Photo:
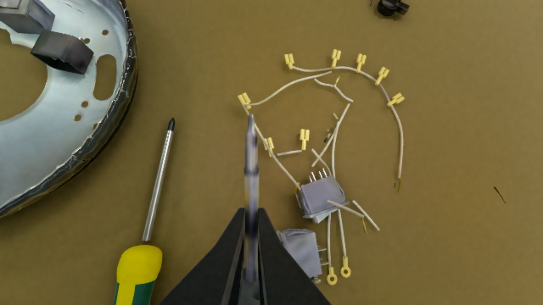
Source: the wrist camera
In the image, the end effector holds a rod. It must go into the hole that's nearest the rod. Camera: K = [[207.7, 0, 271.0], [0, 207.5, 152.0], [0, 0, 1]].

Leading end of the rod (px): (252,277)
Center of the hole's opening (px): (258,292)
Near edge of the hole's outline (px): (258,300)
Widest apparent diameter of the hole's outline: 16 px
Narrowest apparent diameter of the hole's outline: 15 px
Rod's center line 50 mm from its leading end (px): (251,203)
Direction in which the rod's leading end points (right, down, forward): [-0.03, 0.94, 0.34]
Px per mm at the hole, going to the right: 1.9
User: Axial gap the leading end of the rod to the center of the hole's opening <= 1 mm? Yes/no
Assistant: Yes
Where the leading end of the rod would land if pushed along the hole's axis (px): (252,278)
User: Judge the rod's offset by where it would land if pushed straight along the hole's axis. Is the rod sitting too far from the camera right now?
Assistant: Yes
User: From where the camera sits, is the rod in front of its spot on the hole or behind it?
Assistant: behind
